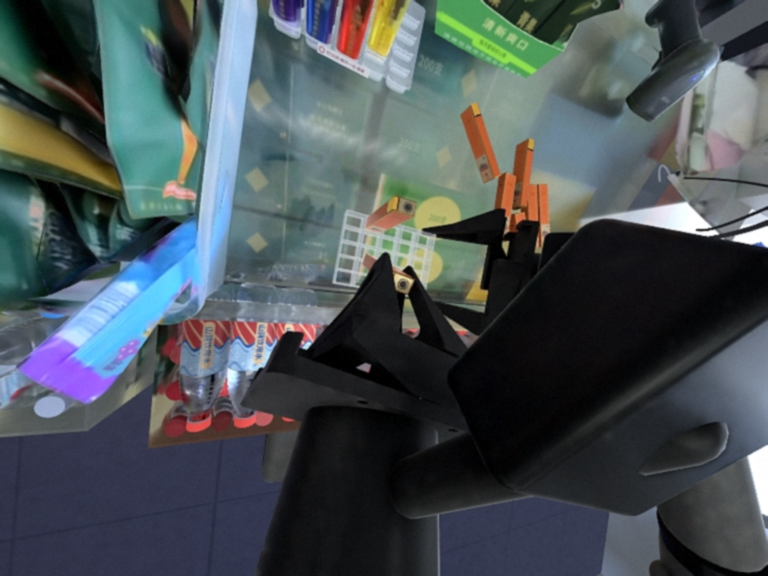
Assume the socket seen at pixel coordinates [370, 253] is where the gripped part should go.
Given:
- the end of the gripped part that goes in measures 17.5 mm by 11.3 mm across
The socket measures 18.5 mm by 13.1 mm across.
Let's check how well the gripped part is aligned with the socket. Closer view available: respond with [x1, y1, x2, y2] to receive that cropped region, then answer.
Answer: [310, 190, 410, 290]
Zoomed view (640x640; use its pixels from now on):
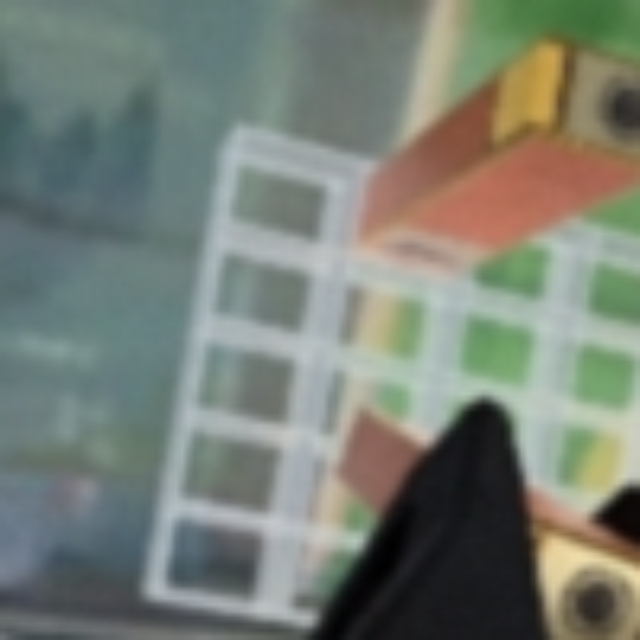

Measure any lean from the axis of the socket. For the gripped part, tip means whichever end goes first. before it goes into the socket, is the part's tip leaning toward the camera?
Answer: no

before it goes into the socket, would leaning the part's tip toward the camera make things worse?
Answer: no

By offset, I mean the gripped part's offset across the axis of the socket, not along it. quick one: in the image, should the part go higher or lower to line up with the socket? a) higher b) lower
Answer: a

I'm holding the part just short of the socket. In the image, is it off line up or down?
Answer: down

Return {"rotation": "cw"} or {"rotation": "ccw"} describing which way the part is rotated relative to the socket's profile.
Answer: {"rotation": "cw"}

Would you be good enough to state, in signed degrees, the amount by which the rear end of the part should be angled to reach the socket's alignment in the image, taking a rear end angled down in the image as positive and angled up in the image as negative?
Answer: -10°

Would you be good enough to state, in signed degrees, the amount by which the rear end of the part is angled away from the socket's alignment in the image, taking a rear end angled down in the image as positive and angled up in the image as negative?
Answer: +10°

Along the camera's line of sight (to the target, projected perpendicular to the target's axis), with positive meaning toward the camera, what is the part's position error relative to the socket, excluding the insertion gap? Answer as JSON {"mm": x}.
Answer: {"mm": 3.1}

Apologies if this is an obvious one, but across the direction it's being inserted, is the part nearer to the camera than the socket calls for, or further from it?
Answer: nearer
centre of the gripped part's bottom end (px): [400, 461]
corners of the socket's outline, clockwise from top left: [336, 348], [451, 376], [436, 459], [321, 434]
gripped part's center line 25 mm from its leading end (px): [439, 492]
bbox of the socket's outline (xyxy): [321, 348, 451, 459]
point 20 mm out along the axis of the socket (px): [428, 393]
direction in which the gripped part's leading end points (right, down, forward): [-0.25, -0.26, 0.93]

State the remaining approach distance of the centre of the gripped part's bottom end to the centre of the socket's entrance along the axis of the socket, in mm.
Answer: Can't tell exactly at this size: roughly 4 to 29 mm. A closer look would settle it.
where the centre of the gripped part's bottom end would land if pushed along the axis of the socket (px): [380, 464]
